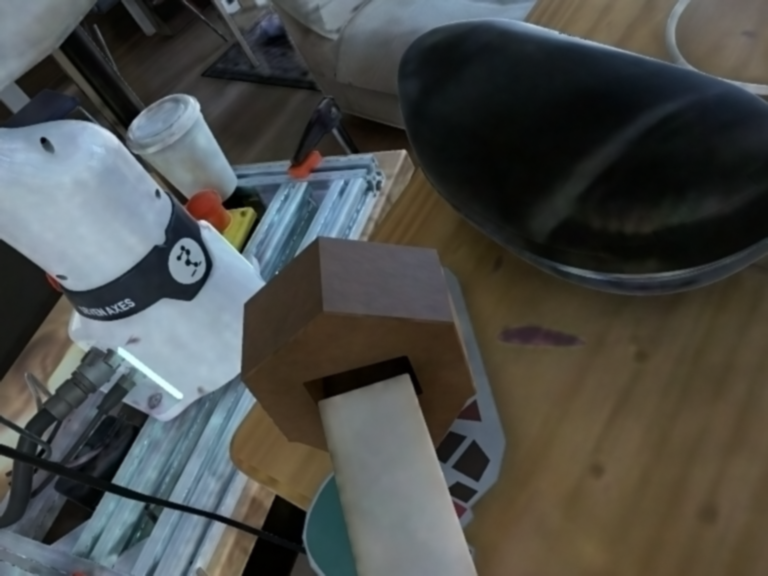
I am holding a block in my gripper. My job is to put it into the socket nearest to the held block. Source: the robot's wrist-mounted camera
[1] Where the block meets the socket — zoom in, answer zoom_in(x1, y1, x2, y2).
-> zoom_in(200, 246, 530, 576)
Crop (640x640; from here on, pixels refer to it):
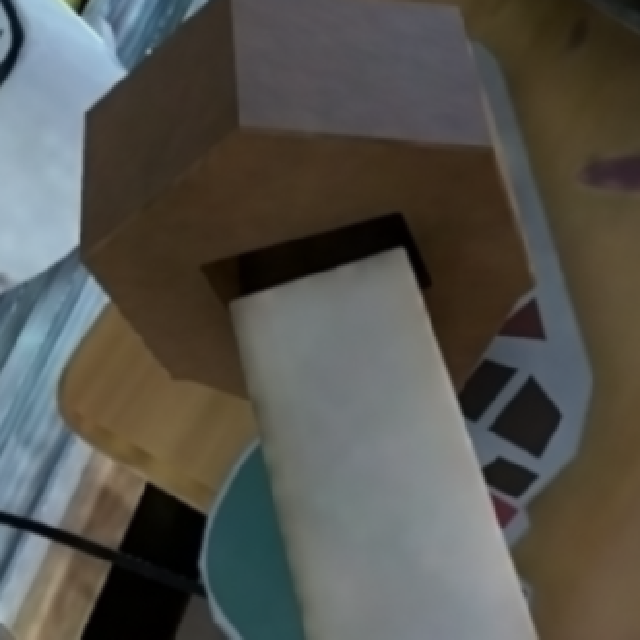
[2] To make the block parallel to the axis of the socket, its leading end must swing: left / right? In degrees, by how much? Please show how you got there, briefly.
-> Leading end at (324, 296)
30 mm back along its center line: (385, 508)
If it were straight, that would be at (348, 506)
The difference has a component of 36.9 px right
At about 8.38 px/mm, that's 36.9 / 8.38 = 4.4 mm
Its rear end leans asin(4.4 / 30) = 8° that way, so its leading end points left
So: Right, 8°
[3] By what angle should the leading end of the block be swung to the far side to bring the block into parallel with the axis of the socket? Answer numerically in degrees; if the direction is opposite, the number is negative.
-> 5
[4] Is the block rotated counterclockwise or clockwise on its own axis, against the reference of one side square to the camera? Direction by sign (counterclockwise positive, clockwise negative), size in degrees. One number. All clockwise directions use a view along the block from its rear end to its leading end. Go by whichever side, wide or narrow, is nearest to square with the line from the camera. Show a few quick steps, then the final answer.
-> Across its leading end, its midline runs from (238, 324) to (410, 269)
Square to the camera, that would run from (238, 322) to (410, 271)
So it's rolled about 2° counterclockwise
So: 2
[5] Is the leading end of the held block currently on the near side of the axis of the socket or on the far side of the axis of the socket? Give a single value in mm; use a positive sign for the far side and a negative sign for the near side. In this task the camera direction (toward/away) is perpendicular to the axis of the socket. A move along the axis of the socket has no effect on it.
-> -2.1
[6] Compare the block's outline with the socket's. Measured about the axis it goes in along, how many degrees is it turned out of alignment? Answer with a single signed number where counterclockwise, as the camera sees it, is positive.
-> -6 degrees
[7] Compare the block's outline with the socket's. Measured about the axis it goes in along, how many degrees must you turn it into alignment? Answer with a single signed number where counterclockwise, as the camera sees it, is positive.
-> +6 degrees
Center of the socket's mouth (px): (318, 276)
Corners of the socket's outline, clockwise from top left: (197, 265), (401, 211), (433, 286), (243, 335)
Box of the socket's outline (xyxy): [197, 211, 433, 335]
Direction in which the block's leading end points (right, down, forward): [-0.26, -0.75, 0.61]
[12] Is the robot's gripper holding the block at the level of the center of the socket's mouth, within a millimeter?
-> No
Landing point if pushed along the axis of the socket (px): (321, 266)
